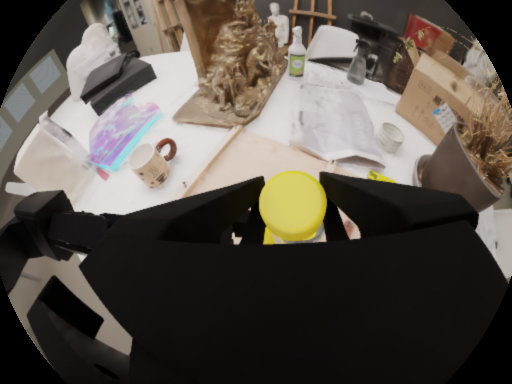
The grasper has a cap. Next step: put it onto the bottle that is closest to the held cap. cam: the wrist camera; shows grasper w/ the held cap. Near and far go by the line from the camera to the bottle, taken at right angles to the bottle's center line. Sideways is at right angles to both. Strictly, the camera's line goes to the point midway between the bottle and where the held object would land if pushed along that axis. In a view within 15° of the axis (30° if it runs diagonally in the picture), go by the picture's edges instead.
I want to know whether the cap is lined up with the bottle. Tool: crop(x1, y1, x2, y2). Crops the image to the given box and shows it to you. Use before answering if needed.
crop(250, 160, 370, 280)
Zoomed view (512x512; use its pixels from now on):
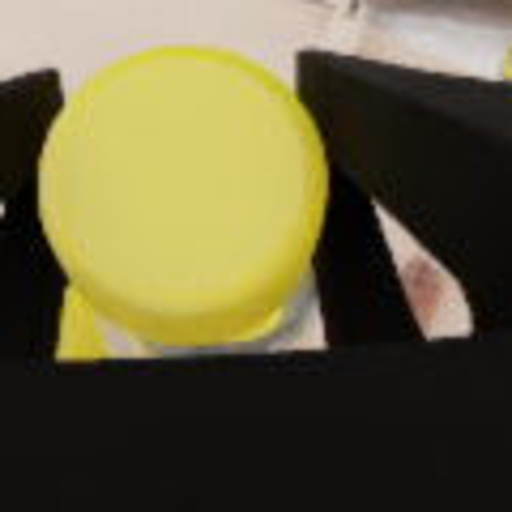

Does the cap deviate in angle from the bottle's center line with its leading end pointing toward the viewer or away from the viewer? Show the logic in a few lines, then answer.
Leading end at (187, 218)
10 mm back along its center line: (183, 194)
If it were straight, that would be at (197, 183)
The difference has a component of 14.3 px toward the viewer
At about 8.38 px/mm, that's 14.3 / 8.38 = 1.7 mm
Its tail end leans asin(1.7 / 10) = 10° that way, so its leading end points away from the viewer
So: away

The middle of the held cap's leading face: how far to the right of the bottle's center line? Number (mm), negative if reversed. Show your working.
Leading end at (187, 218), bottle at (225, 256)
Gap along the axis ≈ 4.4 mm
Pushed straight on, it lands at (183, 231)
Its miss has a component of 49.1 px to the left
Scale that way ≈ 7.97 px/mm
Offset = 49.1 / 7.97 = 6.2 mm
So: -6.2

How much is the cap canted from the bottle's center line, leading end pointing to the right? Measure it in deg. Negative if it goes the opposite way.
5
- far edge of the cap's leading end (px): (227, 103)
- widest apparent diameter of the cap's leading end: 257 px
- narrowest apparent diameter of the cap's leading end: 247 px
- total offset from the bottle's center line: 6.3 mm
